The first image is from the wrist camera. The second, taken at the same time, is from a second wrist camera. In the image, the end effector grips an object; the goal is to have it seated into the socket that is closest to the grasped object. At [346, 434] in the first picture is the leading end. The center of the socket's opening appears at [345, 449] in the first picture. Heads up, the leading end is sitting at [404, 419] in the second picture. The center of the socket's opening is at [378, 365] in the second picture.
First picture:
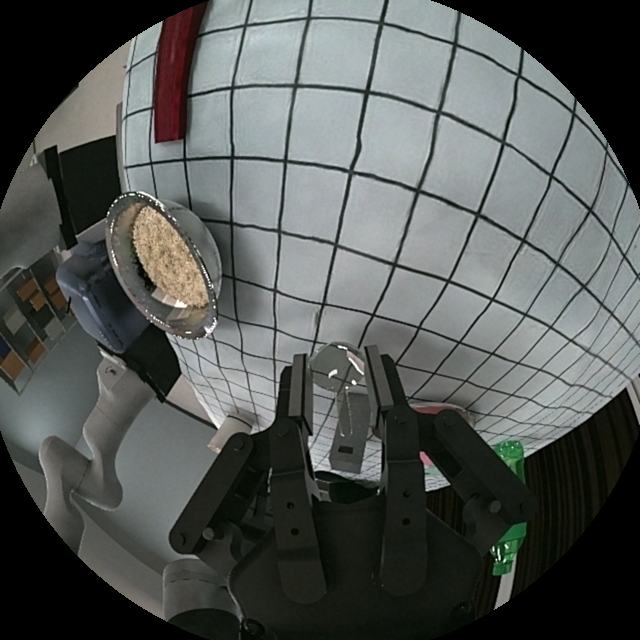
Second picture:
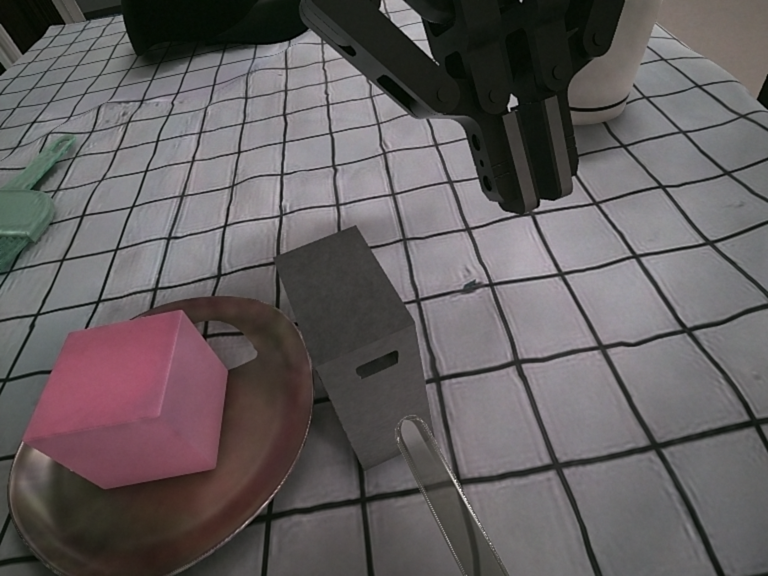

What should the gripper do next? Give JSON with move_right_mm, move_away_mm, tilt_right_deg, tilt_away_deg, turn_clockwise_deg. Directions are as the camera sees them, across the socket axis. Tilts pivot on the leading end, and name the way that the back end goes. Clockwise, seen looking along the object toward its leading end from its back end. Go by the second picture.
{"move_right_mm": 0.1, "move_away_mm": -10.0, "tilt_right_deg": -1, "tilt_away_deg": 1, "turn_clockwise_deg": 19}
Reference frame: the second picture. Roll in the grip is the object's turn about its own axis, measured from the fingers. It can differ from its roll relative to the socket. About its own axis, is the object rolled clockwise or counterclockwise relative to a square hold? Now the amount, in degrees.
2° counterclockwise
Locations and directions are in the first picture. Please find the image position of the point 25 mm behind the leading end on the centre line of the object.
[345, 425]
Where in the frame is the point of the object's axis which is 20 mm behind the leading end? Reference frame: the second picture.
[435, 477]
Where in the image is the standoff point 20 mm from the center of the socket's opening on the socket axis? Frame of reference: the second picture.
[404, 418]
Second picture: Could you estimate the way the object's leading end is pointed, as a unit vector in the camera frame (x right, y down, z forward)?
[-0.40, -0.62, 0.67]
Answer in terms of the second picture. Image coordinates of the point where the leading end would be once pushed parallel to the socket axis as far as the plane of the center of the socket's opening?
[385, 380]
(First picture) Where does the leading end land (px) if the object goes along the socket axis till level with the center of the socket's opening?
[347, 440]
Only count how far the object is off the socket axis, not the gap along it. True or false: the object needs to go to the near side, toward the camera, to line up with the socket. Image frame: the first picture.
True
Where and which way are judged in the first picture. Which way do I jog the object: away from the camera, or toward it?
toward
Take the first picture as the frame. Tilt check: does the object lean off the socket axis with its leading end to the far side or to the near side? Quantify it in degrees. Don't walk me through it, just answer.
1° to the far side
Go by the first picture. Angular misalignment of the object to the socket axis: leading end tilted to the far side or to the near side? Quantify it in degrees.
1° to the far side
